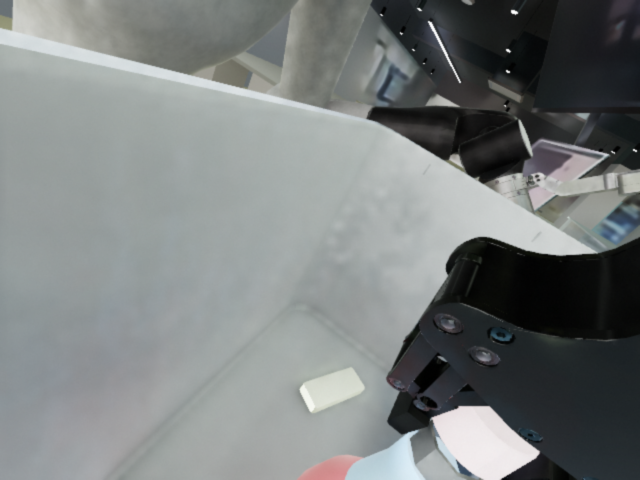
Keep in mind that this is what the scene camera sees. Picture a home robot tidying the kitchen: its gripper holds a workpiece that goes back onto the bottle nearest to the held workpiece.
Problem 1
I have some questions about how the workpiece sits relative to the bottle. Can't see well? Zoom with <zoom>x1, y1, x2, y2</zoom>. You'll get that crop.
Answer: <zoom>380, 330, 530, 480</zoom>
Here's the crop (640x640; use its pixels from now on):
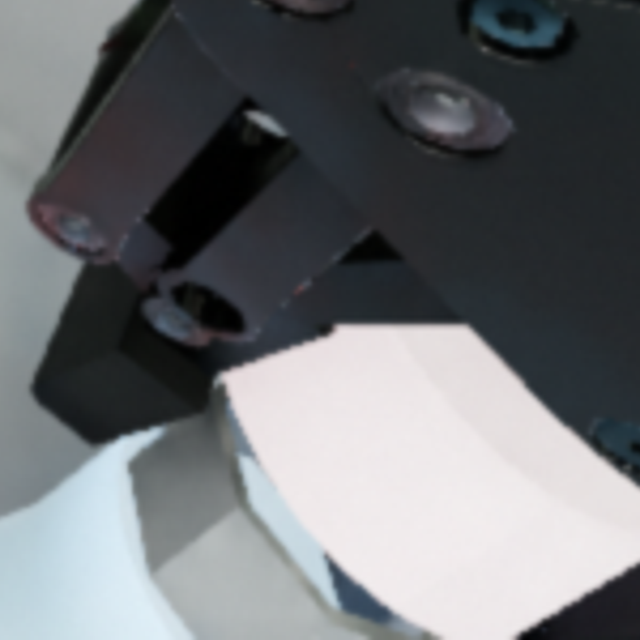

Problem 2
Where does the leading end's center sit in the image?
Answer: [370, 429]

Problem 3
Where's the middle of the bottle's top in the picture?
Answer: [334, 490]

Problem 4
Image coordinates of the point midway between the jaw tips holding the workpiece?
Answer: [289, 456]

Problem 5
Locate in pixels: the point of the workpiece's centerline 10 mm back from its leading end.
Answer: [454, 367]

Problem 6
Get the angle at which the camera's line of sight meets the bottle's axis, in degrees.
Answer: 54 deg

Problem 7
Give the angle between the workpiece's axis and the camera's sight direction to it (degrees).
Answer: 56 deg

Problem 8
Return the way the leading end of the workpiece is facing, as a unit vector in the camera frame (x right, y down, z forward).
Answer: [-0.45, 0.77, 0.45]

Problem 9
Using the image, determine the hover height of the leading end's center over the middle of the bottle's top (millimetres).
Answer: 9 mm

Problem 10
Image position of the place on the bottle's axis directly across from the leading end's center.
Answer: [404, 438]

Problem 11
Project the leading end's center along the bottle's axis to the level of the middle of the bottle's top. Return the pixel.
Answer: [300, 483]

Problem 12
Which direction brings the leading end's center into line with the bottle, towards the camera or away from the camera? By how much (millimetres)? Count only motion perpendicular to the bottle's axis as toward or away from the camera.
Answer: away, 3 mm

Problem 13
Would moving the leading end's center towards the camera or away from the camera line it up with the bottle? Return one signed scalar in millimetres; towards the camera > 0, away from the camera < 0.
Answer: -3

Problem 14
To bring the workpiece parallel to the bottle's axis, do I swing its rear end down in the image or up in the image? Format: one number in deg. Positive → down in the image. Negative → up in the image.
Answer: 0

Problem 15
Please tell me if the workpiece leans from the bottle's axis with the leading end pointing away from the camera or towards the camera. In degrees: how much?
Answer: 0 deg
